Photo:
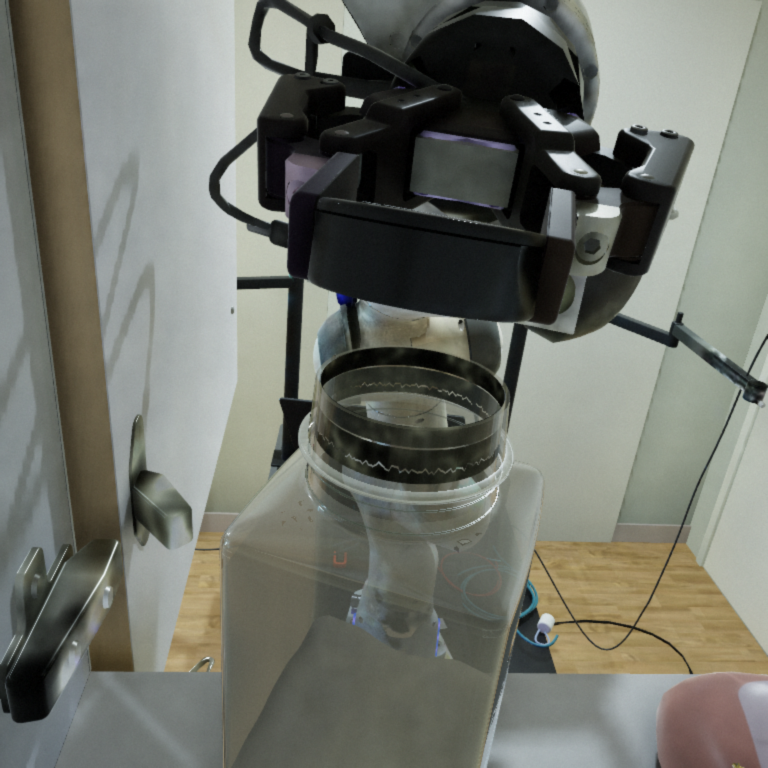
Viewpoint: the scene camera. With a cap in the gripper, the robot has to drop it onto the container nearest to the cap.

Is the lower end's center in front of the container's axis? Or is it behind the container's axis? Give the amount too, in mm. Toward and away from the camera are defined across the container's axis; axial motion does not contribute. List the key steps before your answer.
Lower end at (419, 297), container at (412, 382)
Gap along the axis ≈ 21.1 mm
Pushed straight on, it lands at (410, 376)
Its miss has a component of 6.3 px away from the viewer
Scale that way ≈ 1.66 px/mm
Offset = 6.3 / 1.66 = 3.8 mm
Answer: behind, 3.8 mm

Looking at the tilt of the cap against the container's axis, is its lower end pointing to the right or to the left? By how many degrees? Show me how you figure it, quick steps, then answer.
Lower end at (419, 297)
10 mm back along its center line: (427, 255)
If it were straight, that would be at (424, 256)
The difference has a component of 2.6 px to the right
At about 4.23 px/mm, that's 2.6 / 4.23 = 0.6 mm
Its rear end leans asin(0.6 / 10) = 3° that way, so its lower end points to the left
Answer: left, 3°

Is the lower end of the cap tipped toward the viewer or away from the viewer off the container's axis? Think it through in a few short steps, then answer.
Lower end at (419, 297)
10 mm back along its center line: (427, 255)
If it were straight, that would be at (424, 256)
The difference has a component of 2.2 px away from the viewer
At about 1.09 px/mm, that's 2.2 / 1.09 = 2.0 mm
Its rear end leans asin(2.0 / 10) = 12° that way, so its lower end points toward the viewer
Answer: toward

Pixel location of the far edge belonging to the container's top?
(416, 346)

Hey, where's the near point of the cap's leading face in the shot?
(419, 312)

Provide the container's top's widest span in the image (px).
198 px

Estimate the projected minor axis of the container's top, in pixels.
84 px

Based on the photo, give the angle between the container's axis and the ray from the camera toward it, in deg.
65°

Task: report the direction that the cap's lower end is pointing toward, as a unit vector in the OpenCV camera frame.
[-0.16, 0.96, 0.24]

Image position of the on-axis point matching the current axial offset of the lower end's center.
(422, 302)
